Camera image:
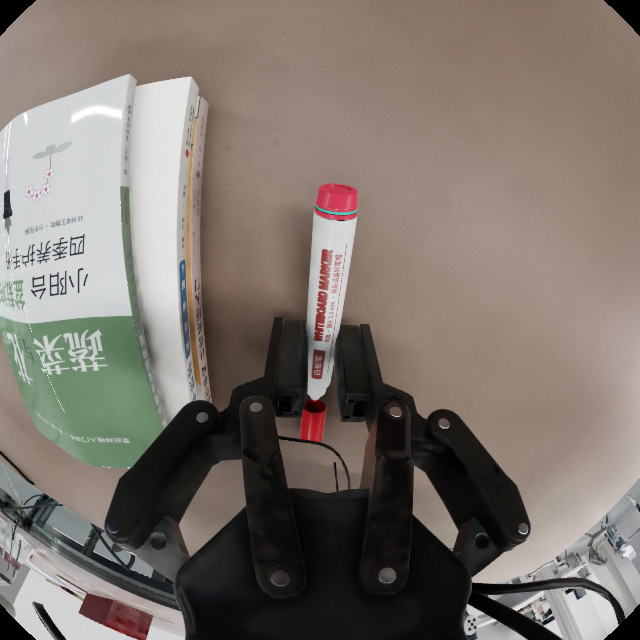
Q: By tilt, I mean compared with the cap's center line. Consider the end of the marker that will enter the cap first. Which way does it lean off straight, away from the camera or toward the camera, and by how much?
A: Away from the camera, 21°

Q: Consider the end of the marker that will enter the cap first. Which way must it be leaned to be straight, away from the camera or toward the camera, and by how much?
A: Toward the camera, 21°

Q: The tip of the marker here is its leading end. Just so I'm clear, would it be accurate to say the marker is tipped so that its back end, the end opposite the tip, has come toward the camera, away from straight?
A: Yes
